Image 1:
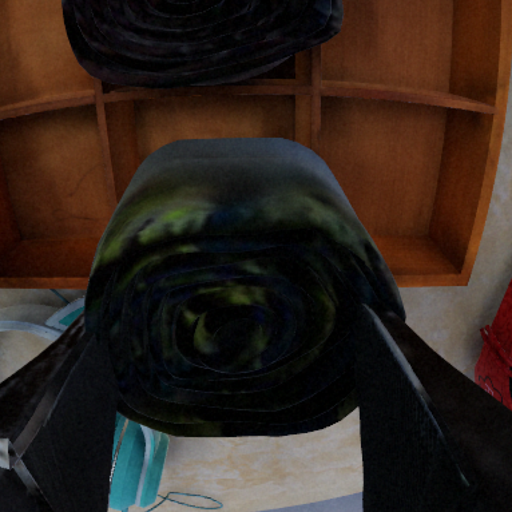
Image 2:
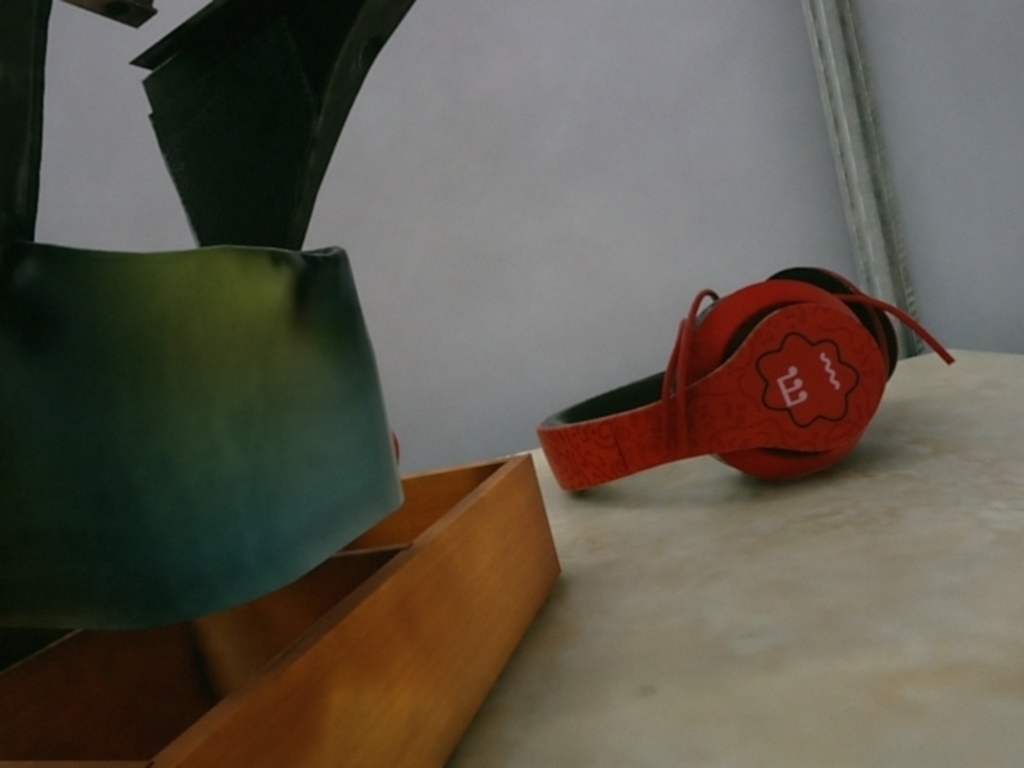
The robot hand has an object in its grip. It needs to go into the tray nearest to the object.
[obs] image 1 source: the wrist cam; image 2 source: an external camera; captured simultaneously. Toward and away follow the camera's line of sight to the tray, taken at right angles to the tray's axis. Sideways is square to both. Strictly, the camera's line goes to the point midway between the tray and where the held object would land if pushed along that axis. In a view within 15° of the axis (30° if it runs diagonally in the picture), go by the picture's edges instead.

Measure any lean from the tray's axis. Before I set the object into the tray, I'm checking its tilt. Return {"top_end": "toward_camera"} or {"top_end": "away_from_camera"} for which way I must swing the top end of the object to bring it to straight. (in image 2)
{"top_end": "away_from_camera"}
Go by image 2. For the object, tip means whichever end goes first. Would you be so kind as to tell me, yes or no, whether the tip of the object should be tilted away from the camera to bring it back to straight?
No
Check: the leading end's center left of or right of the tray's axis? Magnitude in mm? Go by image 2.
Right, 15.5 mm
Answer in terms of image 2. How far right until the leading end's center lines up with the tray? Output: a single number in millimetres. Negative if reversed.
-15.5
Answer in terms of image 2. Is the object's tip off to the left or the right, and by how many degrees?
The left, 3.6°
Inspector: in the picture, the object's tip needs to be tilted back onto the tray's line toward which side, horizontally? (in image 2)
Right
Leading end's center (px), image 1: (236,236)
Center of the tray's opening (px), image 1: (210,193)
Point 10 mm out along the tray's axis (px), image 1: (209,202)
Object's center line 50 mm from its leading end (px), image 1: (238,328)
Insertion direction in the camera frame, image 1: [0.05, -0.51, 0.86]
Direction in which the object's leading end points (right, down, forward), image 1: [0.03, -0.58, 0.81]
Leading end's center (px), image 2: (215,546)
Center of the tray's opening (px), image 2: (164,640)
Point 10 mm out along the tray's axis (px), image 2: (151,599)
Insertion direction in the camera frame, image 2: [0.25, 0.96, 0.09]
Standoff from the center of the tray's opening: 17.1 mm
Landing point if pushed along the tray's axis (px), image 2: (236,614)
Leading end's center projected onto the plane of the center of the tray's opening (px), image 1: (237,218)
